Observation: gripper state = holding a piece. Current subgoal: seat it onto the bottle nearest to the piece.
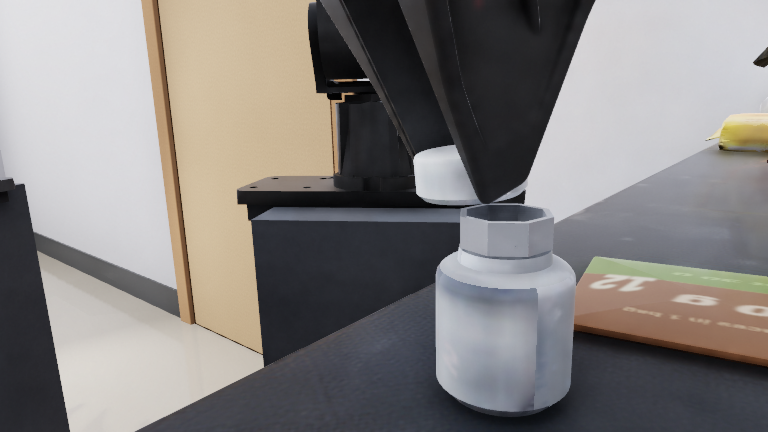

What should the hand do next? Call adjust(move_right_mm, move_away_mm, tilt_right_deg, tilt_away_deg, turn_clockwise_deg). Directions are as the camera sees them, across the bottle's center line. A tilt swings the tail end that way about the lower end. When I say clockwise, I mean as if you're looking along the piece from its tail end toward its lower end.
adjust(8.0, -8.9, 4, 1, 0)
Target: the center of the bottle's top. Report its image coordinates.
(505, 212)
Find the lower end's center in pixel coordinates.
(471, 193)
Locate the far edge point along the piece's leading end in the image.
(473, 183)
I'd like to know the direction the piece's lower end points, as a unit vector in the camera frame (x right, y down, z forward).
[0.11, 0.97, 0.23]
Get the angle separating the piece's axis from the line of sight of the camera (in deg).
78 deg
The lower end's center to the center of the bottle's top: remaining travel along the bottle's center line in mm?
2.6 mm
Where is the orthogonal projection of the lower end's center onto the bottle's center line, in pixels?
(505, 201)
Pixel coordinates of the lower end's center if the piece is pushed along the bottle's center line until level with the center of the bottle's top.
(471, 204)
